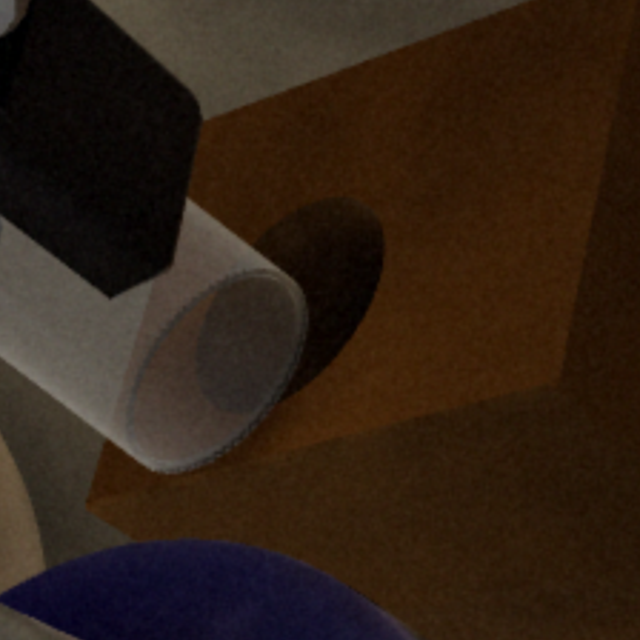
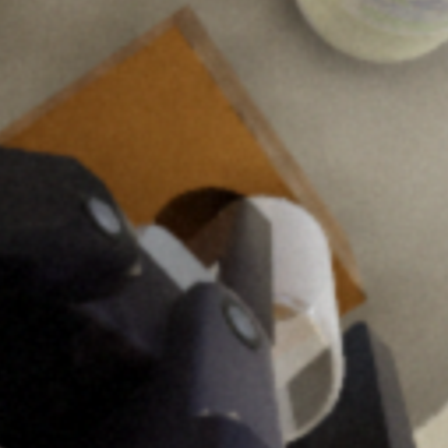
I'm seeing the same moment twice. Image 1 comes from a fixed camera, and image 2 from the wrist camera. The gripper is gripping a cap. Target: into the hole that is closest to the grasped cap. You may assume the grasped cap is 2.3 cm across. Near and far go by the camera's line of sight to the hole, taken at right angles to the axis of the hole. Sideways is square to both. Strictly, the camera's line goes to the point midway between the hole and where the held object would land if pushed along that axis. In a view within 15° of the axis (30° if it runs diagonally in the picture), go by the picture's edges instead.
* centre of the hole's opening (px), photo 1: (288, 303)
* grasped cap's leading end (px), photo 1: (215, 369)
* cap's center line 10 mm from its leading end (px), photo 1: (144, 315)
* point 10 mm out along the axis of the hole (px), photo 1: (217, 249)
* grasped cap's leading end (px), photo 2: (264, 260)
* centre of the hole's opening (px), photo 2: (211, 254)
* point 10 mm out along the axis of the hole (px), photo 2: (209, 279)
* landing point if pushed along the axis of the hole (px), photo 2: (264, 254)
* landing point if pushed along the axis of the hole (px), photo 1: (231, 380)

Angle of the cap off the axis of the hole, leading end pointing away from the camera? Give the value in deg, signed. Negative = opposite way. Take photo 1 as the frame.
1

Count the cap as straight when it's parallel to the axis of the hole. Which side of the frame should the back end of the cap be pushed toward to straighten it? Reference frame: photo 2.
Right

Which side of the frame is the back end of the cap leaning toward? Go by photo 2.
Left
